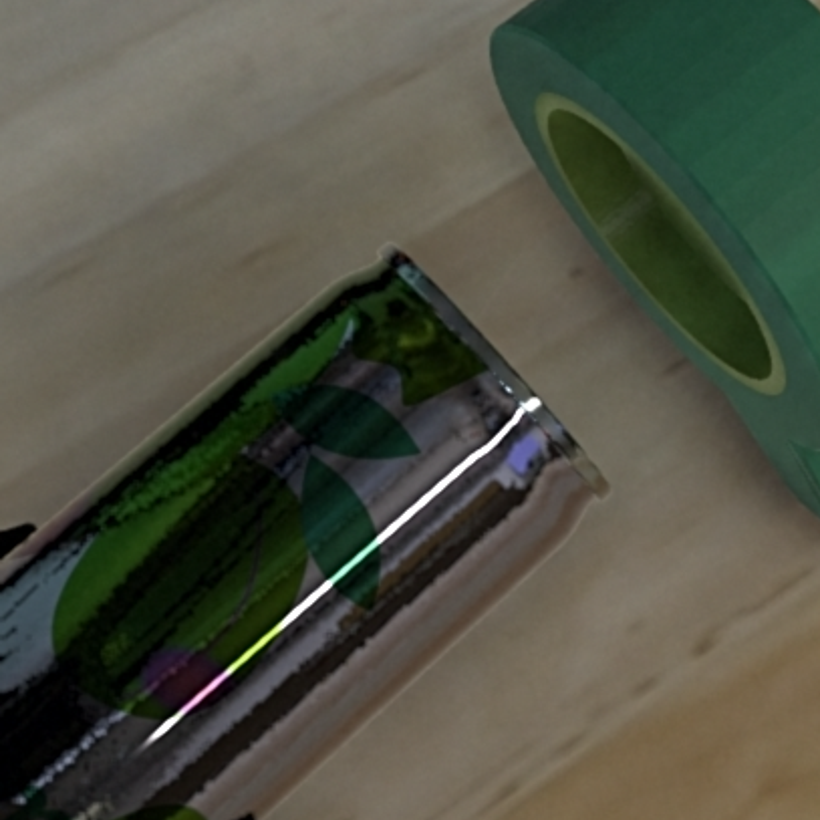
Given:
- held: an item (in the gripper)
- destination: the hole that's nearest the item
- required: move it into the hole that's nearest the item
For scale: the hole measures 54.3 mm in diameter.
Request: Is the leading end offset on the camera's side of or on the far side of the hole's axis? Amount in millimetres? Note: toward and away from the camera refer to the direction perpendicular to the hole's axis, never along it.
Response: 0.0 mm

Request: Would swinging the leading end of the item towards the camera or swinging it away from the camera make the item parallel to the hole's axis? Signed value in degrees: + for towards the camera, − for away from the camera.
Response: -4

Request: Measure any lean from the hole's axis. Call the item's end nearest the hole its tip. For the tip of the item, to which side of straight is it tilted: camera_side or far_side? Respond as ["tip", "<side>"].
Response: ["tip", "camera_side"]

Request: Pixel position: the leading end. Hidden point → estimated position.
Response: (502, 366)

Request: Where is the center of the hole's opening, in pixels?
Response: (657, 247)

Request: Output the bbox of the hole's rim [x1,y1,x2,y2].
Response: [547, 109, 771, 379]

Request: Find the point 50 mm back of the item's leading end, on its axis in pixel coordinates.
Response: (243, 594)

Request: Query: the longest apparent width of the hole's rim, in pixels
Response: 342 px

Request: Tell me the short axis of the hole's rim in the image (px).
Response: 77 px

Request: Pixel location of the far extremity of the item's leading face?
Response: (496, 370)

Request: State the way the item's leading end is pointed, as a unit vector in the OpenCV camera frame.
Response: [0.73, -0.65, 0.21]

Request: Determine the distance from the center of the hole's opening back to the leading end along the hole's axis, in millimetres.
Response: 30.8 mm

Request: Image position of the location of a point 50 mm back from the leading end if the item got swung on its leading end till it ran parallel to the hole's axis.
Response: (232, 584)

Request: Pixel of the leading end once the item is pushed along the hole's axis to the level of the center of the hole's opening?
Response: (654, 243)

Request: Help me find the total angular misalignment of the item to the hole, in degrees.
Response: 5°

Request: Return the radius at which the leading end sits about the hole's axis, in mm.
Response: 0.7 mm
